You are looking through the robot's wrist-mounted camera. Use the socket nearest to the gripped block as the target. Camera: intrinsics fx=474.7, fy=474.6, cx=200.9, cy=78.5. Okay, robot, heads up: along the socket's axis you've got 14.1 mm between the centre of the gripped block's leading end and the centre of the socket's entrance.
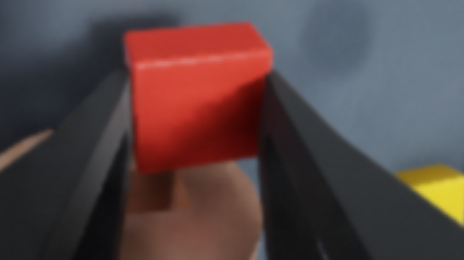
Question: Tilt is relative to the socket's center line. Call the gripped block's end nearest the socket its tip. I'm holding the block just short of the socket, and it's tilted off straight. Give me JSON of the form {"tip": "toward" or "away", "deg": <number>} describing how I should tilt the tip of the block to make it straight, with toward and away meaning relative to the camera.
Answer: {"tip": "toward", "deg": 7}

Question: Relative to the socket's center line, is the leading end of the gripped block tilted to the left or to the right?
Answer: right

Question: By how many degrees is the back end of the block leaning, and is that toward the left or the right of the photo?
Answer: 6°, toward the left.

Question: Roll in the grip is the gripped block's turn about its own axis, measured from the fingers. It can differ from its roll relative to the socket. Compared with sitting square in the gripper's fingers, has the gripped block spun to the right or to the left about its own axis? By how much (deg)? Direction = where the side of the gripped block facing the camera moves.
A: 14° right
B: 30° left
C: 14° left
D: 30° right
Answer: A

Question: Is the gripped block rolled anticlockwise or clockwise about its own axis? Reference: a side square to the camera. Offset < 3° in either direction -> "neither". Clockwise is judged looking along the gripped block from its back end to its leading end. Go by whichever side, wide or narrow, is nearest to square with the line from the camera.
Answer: anticlockwise

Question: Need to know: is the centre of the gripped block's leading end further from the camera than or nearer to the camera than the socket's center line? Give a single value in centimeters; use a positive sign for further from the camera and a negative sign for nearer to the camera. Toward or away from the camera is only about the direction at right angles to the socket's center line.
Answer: 0.20

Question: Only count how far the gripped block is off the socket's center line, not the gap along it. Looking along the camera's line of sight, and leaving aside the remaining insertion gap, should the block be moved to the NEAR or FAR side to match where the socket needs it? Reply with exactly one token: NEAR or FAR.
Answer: NEAR
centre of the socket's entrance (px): [122, 191]
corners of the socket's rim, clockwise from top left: [55, 174], [175, 166], [193, 208], [57, 221]
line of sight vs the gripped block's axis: 50°
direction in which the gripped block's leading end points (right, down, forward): [-0.03, 0.85, 0.53]
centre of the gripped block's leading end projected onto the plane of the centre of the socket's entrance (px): [186, 192]
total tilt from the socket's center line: 9°
